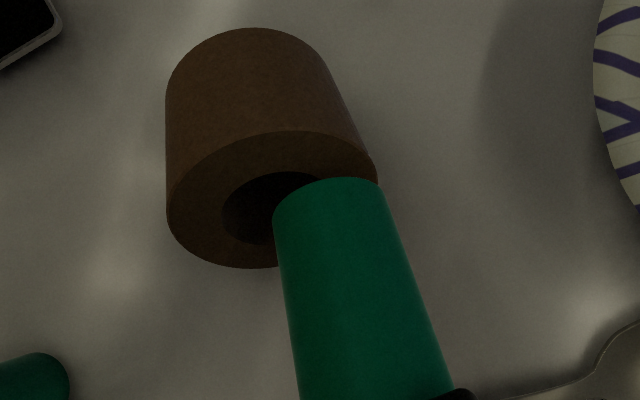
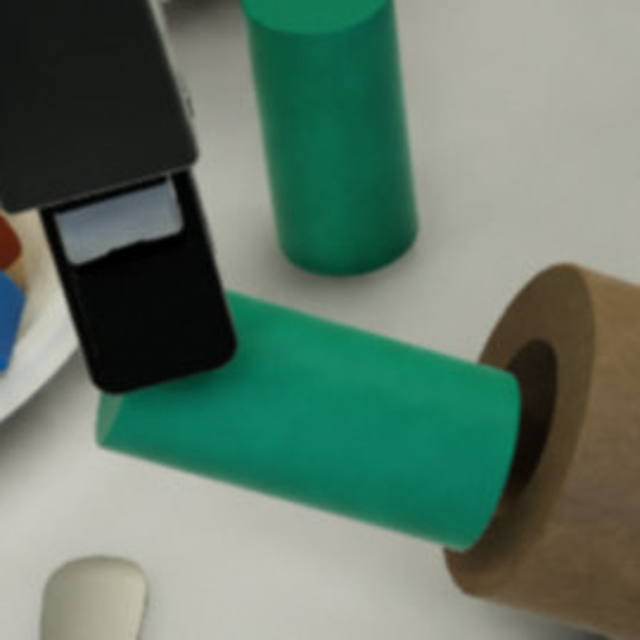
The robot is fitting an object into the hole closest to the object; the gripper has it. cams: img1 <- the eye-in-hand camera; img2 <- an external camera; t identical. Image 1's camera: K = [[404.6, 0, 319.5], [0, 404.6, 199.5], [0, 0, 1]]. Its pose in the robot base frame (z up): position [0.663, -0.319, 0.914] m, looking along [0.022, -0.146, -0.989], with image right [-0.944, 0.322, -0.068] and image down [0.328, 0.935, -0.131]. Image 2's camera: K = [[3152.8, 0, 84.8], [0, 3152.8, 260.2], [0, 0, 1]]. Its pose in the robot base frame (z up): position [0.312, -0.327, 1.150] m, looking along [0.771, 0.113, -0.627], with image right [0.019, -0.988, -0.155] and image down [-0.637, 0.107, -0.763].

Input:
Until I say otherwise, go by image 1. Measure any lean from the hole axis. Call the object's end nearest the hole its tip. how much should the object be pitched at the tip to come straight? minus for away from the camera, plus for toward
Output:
-4°
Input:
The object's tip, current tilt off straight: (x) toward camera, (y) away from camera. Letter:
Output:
x
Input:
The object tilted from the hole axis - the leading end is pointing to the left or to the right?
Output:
right
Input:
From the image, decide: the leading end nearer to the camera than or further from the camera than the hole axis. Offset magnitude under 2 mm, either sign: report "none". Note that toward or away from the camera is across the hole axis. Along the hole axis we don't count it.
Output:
nearer
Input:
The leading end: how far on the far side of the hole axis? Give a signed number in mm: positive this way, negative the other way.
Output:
-2.8
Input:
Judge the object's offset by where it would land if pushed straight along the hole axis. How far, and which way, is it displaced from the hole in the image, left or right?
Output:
12.1 mm right
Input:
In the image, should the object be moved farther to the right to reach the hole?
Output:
No
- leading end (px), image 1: [329, 212]
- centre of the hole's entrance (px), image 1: [278, 211]
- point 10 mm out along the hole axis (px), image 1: [286, 243]
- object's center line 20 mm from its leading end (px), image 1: [348, 288]
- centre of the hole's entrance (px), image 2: [514, 427]
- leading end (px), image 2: [486, 462]
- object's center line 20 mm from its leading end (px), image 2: [363, 426]
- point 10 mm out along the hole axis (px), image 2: [456, 409]
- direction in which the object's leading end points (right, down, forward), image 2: [0.95, 0.28, 0.12]
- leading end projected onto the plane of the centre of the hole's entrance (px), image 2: [526, 474]
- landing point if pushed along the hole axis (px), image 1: [322, 192]
